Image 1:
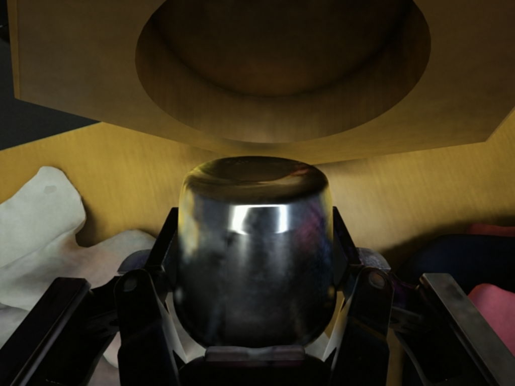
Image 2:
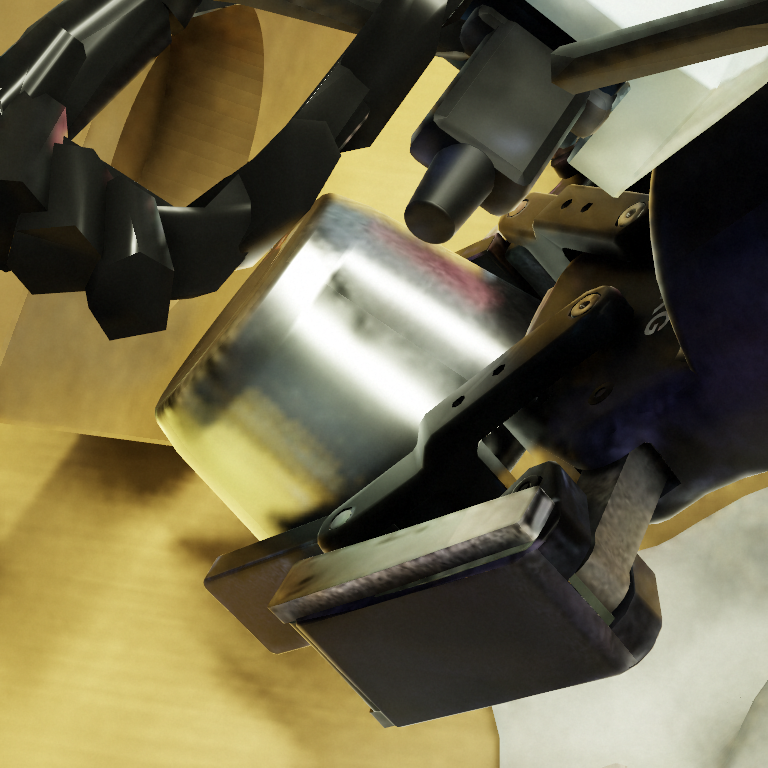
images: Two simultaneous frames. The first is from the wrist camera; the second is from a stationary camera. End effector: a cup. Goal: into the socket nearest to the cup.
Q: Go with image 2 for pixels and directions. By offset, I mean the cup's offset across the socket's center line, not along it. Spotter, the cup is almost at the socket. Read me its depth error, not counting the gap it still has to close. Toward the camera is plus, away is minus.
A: -16 mm
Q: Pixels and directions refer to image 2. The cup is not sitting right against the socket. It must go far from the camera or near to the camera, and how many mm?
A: Near to the camera, by 16 mm.
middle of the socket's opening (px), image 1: x=274, y=105
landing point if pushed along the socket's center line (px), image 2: x=174, y=277
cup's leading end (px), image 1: x=256, y=170
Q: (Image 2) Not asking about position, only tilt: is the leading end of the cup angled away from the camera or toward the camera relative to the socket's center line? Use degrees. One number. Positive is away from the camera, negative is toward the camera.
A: -21
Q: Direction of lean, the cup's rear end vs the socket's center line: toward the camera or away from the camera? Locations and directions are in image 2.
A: away
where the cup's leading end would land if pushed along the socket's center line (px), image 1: x=256, y=136
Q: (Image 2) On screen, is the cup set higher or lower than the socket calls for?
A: lower
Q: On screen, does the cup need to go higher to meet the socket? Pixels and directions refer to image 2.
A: Yes
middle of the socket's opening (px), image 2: x=184, y=165
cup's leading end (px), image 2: x=238, y=301
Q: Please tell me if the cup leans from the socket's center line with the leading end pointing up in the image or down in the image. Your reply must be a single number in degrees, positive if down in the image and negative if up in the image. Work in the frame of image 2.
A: -18
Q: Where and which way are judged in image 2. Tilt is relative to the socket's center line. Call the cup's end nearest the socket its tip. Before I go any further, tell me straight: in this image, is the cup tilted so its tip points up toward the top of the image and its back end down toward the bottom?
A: Yes
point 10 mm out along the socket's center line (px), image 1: x=273, y=139
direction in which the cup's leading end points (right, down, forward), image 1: [0.01, -0.92, -0.40]
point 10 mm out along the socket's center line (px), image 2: x=230, y=182
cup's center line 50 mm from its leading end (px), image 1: x=255, y=264
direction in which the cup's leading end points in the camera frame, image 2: [-0.78, -0.61, -0.14]
